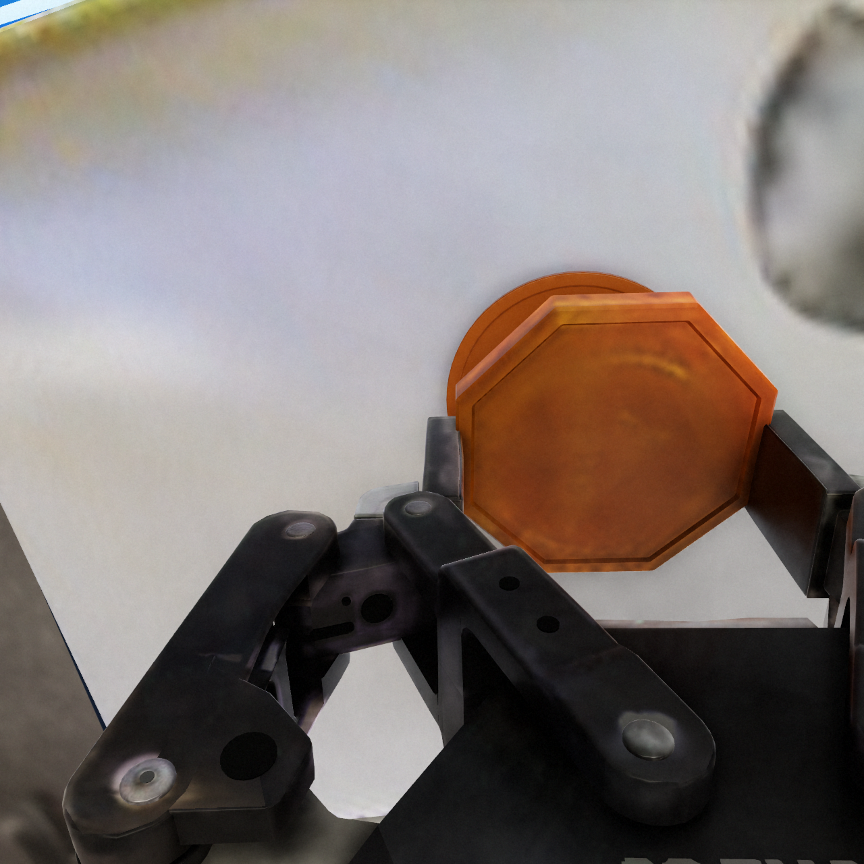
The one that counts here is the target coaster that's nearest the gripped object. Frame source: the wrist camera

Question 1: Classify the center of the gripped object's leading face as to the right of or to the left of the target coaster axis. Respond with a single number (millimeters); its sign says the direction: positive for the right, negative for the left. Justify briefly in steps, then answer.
Leading end at (603, 435), target coaster at (576, 404)
Gap along the axis ≈ 33.2 mm
Pushed straight on, it lands at (595, 390)
Its miss has a component of 20.8 px to the right
Scale that way ≈ 4.02 px/mm
Offset = 20.8 / 4.02 = 5.2 mm
So: +5.2
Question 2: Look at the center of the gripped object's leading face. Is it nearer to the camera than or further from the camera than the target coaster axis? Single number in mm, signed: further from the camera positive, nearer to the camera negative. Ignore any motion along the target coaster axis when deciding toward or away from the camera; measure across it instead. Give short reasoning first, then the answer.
Leading end at (603, 435), target coaster at (576, 404)
Gap along the axis ≈ 33.2 mm
Pushed straight on, it lands at (595, 390)
Its miss has a component of 11.6 px nearer to the camera
Scale that way ≈ 3.76 px/mm
Offset = 11.6 / 3.76 = 3.1 mm
So: -3.1
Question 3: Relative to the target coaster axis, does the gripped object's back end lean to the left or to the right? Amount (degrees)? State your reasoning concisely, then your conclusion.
Leading end at (603, 435)
10 mm back along its center line: (612, 460)
If it were straight, that would be at (606, 452)
The difference has a component of 4.0 px to the right
At about 5.09 px/mm, that's 4.0 / 5.09 = 0.8 mm
Its back end leans asin(0.8 / 10) = 5° that way, so its leading end points to the left
So: right, 5°
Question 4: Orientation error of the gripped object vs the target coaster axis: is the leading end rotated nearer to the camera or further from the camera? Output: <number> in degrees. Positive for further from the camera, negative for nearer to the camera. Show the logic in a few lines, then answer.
Leading end at (603, 435)
10 mm back along its center line: (612, 460)
If it were straight, that would be at (606, 452)
The difference has a component of 9.7 px further from the camera
At about 4.62 px/mm, that's 9.7 / 4.62 = 2.1 mm
Its back end leans asin(2.1 / 10) = 12° that way, so its leading end points nearer to the camera
So: -12
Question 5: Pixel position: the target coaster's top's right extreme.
(714, 384)
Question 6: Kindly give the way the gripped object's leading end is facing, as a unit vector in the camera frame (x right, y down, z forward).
[0.02, -0.51, 0.86]
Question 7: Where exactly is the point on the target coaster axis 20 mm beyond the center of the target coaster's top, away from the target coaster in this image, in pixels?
(579, 431)
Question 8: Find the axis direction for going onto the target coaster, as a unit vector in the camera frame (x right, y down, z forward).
[0.14, -0.34, 0.93]
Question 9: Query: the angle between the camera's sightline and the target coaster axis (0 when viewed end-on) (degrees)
18°
